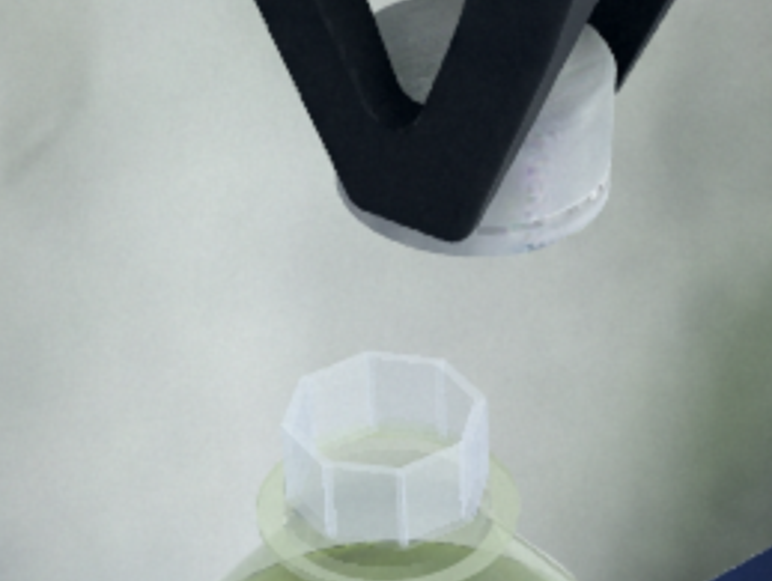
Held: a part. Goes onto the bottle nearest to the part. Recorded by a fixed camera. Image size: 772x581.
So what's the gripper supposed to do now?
Swing the part's back end 4° to the left, pivoting on its leading end. Shift the part 11.4 mm to the left and 1.2 mm further from the camera. Then slide it straight on.
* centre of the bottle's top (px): [383, 412]
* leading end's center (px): [472, 177]
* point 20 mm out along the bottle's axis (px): [375, 275]
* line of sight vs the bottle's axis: 52°
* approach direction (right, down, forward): [0.05, 0.77, 0.64]
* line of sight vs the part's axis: 56°

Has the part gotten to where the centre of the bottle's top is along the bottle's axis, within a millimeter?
no
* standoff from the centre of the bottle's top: 33.7 mm
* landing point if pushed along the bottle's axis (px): [479, 414]
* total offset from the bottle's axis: 11.5 mm
